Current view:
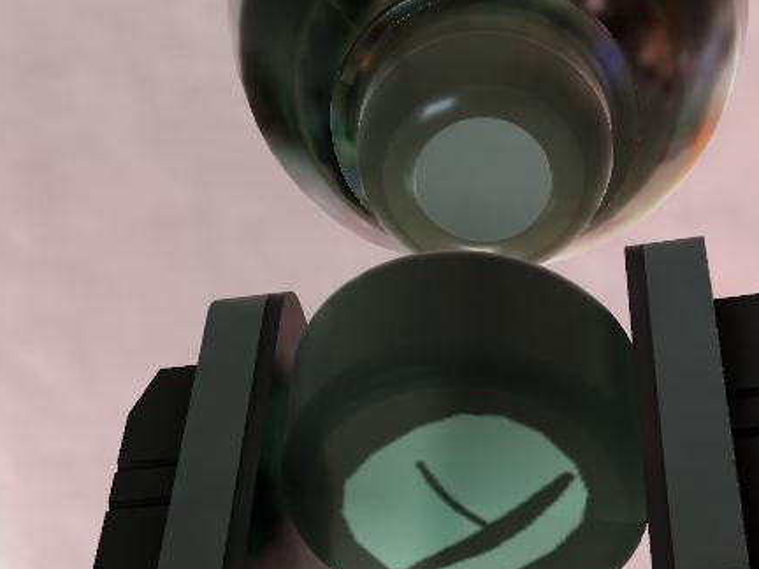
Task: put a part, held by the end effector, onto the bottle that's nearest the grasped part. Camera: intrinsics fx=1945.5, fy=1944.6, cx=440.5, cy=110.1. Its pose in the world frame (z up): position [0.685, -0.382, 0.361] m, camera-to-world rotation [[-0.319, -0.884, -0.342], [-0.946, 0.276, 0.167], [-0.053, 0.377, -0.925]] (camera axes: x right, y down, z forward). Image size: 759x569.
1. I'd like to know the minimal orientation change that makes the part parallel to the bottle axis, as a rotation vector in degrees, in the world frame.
[3, 9, 0]
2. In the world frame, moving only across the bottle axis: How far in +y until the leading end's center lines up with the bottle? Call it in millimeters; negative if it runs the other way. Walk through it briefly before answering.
Move right ≈ -0.3 mm, along [-0.38, -0.93, 0.00]
Move away from the camera ≈ -3.6 mm, along [-0.93, 0.38, 0.00]
y: -0.3 × -0.93 + -3.6 × 0.38 = -1.1 mm
=> -1.1
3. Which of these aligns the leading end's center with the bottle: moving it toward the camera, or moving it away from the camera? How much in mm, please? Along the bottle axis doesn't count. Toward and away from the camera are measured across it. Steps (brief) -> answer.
Leading end at (469, 378), bottle at (482, 179)
Gap along the axis ≈ 32.8 mm
Pushed straight on, it lands at (483, 212)
Its miss has a component of 32.6 px away from the camera
Scale that way ≈ 9.15 px/mm
Offset = 32.6 / 9.15 = 3.6 mm
=> toward, 3.6 mm
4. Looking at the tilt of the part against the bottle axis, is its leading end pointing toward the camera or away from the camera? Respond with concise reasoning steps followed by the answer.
If it were straight, the part would be seen about 30° from end-on
It's seen about 40° from end-on
Its tail end leans 40 - 30 = 10° away from the camera, so its leading end points toward the camera
=> toward
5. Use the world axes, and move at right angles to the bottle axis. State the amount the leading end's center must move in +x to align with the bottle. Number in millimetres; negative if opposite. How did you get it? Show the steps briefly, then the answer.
Move right ≈ -0.3 mm, along [-0.38, -0.93, 0.00]
Move away from the camera ≈ -3.6 mm, along [-0.93, 0.38, 0.00]
x: -0.3 × -0.38 + -3.6 × -0.93 = 3.5 mm
=> 3.5
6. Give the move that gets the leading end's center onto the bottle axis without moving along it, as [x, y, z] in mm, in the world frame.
[3.4, -1.1, 0.0]
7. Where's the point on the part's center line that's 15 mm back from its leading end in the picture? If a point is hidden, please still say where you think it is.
(462, 502)
